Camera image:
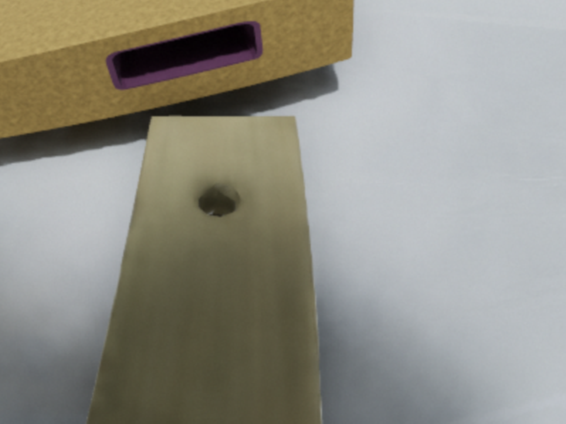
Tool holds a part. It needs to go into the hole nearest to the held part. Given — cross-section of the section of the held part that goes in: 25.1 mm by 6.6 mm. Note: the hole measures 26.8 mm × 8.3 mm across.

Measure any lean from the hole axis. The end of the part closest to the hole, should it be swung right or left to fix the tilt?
It should be swung left.

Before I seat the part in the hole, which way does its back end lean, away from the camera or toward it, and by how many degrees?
Toward the camera, by 10.5 degrees.

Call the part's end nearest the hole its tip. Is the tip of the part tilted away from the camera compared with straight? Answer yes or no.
yes

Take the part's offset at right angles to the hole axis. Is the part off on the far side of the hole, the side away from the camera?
Yes

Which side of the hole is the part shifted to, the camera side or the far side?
The far side, 7.9 mm.

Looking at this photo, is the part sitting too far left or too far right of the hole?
It's sitting too far right.

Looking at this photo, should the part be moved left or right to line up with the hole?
It should be moved left.

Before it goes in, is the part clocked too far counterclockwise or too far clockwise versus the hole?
clockwise

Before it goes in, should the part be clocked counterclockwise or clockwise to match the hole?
counterclockwise
